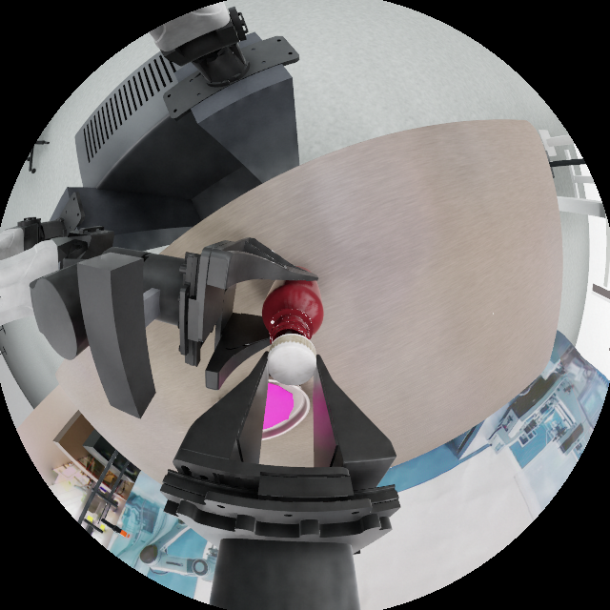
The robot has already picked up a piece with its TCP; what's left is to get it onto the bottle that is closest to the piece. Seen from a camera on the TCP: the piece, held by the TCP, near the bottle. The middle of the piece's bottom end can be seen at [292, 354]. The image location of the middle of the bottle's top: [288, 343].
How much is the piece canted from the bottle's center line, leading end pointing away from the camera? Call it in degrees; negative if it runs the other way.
+1
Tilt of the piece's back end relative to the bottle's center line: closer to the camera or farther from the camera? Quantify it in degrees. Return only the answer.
1° closer
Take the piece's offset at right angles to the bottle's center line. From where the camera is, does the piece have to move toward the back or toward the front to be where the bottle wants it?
front
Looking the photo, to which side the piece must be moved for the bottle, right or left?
Left
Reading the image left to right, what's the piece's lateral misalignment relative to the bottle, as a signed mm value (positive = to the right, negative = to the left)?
+3.0 mm
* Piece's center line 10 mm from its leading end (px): [291, 363]
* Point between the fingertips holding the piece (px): [293, 361]
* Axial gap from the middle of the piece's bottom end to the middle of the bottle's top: 5.7 mm
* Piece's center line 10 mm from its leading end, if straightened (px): [291, 363]
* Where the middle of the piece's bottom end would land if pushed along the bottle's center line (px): [292, 349]
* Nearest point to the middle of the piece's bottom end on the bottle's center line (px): [288, 348]
